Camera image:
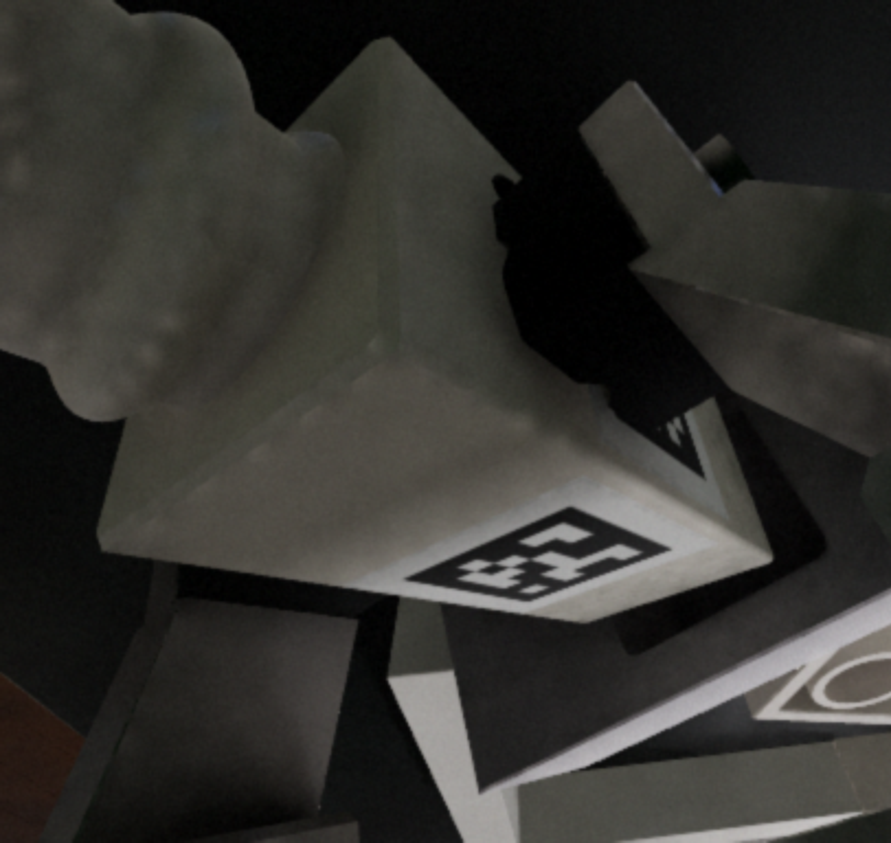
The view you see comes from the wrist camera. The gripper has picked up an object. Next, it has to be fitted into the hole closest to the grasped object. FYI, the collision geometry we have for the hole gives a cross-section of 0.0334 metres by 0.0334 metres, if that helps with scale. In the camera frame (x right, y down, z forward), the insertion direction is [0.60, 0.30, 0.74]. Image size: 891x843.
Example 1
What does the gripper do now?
Swing the object's back end 3° down in the image, pivoting on its leading end. Roll it 10° counterclockwise, as seen from its back end. Move the object 0.003 m towards the camera. Then slide it straight in.
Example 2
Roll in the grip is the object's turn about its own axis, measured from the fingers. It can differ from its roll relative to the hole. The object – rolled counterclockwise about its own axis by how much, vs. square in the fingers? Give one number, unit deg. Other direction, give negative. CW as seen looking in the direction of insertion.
-8
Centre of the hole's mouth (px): (671, 506)
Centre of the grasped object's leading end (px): (646, 497)
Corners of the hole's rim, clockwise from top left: (557, 475), (711, 362), (834, 549), (627, 661)
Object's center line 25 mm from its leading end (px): (550, 446)
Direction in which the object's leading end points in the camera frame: [0.57, 0.34, 0.75]
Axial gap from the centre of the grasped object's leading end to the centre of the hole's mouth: 0.003 m
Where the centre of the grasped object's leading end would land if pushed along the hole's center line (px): (656, 501)
